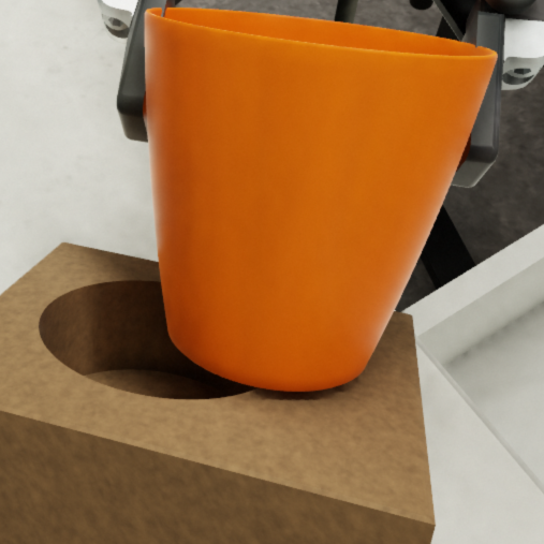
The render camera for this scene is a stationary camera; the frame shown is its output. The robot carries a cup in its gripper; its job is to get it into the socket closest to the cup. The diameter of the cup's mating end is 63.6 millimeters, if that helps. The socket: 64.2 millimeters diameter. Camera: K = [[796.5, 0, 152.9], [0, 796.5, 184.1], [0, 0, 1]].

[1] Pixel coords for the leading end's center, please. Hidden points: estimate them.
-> (265, 340)
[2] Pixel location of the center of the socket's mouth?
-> (163, 331)
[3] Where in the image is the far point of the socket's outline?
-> (177, 283)
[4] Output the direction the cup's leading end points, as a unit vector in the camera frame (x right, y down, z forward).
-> [-0.10, 0.96, 0.28]
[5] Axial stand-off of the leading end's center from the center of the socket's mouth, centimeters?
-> 0.20 cm
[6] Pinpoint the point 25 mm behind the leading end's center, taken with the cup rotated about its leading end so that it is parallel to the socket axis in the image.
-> (281, 249)
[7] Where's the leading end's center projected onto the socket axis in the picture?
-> (164, 324)
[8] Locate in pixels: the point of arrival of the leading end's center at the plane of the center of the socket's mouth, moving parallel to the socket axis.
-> (264, 347)
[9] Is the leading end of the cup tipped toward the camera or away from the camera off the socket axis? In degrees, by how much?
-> 0 degrees
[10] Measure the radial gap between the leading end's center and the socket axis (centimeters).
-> 2.62
